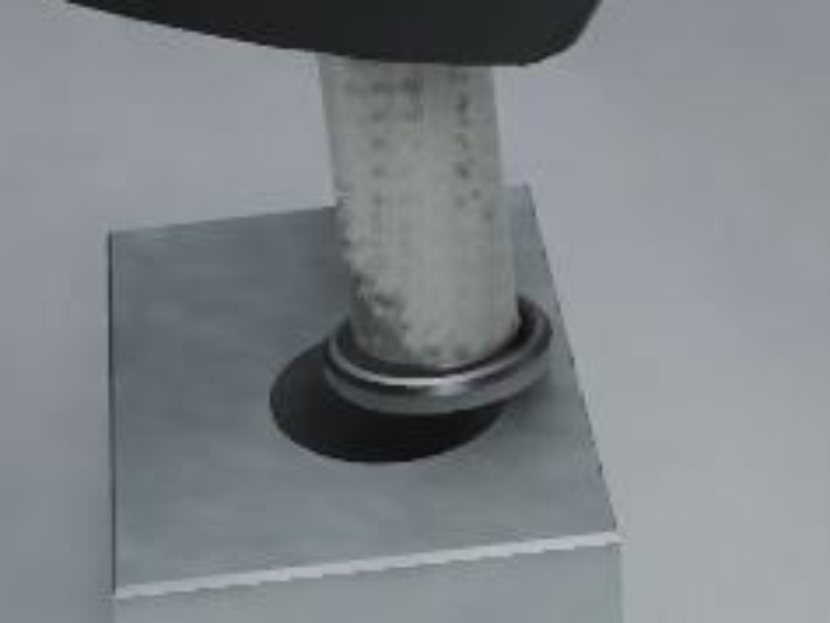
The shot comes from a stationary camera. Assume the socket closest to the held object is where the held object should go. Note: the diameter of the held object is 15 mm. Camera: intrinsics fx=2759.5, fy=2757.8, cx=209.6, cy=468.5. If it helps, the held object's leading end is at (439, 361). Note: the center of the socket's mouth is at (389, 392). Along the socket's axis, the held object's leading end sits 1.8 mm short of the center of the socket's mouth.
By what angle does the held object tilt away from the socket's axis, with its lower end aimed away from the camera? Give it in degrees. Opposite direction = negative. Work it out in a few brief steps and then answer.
If it were straight, the held object would be seen about 56° from end-on
It's seen about 62° from end-on
Its back end leans 62 - 56 = 6° away from the camera, so its lower end points toward the camera
Final answer: -6
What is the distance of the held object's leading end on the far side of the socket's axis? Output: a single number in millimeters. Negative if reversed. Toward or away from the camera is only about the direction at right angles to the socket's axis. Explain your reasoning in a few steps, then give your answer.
Lower end at (439, 361), socket at (389, 392)
Gap along the axis ≈ 1.8 mm
Pushed straight in, it lands at (440, 383)
Its miss has a component of 4.4 px away from the camera
Scale that way ≈ 8.69 px/mm
Offset = 4.4 / 8.69 = 0.5 mm
Final answer: 0.5
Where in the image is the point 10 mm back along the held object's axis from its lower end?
(423, 223)
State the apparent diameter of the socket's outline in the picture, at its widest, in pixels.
241 px
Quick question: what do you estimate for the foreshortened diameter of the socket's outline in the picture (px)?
137 px
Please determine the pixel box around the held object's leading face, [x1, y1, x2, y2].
[326, 307, 553, 418]
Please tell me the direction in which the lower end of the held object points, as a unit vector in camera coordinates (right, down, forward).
[0.14, 0.86, 0.50]
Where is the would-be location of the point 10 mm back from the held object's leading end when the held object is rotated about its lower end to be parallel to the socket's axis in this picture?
(429, 231)
